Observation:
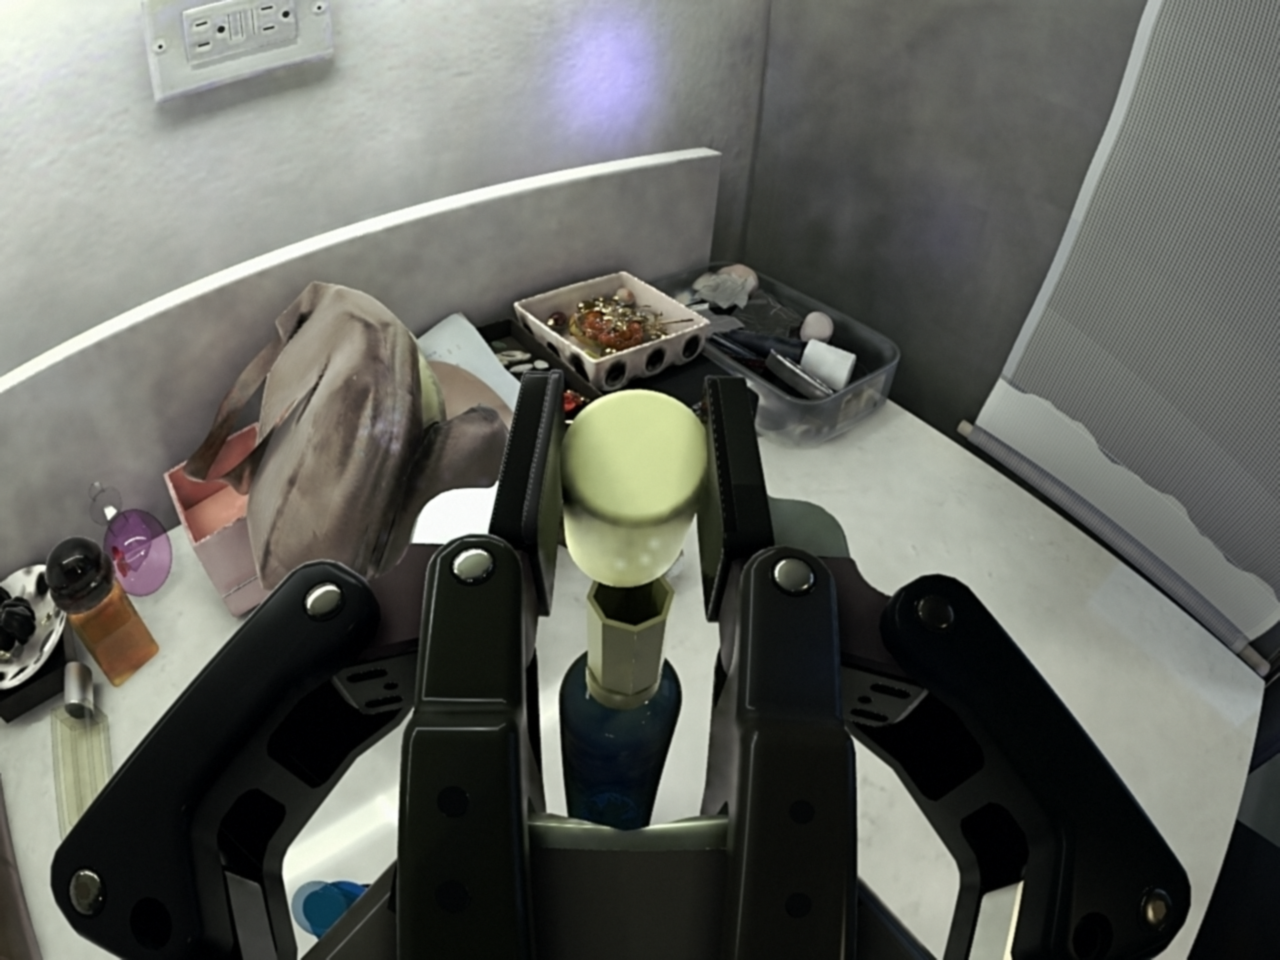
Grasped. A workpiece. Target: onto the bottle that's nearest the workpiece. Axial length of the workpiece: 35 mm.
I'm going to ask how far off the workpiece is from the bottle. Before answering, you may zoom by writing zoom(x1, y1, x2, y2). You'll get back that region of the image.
zoom(410, 290, 810, 690)
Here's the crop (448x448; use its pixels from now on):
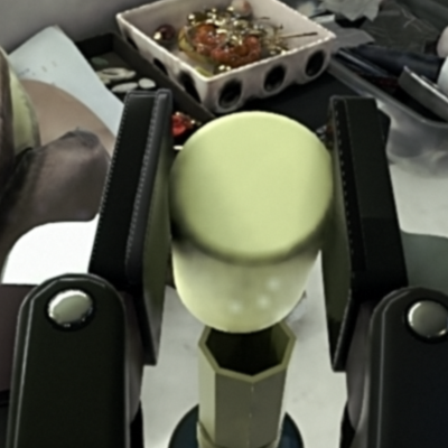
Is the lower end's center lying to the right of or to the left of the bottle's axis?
left
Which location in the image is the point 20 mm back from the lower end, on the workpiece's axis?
(244, 226)
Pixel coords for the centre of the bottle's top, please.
(247, 341)
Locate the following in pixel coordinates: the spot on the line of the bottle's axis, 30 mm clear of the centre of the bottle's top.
(254, 241)
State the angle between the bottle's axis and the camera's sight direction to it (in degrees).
37°
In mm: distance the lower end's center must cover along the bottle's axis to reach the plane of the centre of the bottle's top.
22.3 mm
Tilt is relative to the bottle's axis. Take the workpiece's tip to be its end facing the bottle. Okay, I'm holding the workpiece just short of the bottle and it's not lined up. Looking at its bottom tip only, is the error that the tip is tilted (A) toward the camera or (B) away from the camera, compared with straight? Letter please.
B
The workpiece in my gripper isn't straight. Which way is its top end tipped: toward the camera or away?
Toward the camera.
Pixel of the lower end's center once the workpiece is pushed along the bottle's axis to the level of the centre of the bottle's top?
(237, 341)
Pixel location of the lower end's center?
(241, 270)
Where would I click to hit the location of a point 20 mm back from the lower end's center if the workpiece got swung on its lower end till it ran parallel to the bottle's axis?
(245, 189)
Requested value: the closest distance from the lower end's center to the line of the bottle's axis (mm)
2.2 mm
